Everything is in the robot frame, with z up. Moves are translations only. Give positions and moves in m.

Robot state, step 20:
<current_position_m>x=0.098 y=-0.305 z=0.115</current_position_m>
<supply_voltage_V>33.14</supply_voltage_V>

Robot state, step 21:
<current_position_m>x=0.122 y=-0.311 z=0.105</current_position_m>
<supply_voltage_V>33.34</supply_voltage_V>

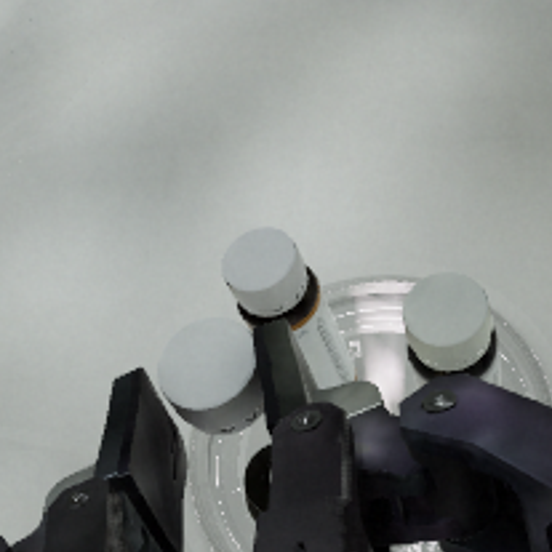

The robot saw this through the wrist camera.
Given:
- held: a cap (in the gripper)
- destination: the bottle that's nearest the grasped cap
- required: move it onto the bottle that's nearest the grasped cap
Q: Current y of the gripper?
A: -0.311
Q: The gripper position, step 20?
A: x=0.098 y=-0.305 z=0.115
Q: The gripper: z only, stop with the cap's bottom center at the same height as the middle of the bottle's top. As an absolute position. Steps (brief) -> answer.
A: Now at x=0.122 y=-0.311 z=0.105
Move by x=0.000 y=0.000 z=-0.029
x: 0.122 + 0.000 = 0.122
y: -0.311 + 0.000 = -0.311
z: 0.105 - 0.029 = 0.076
=> x=0.122 y=-0.311 z=0.076
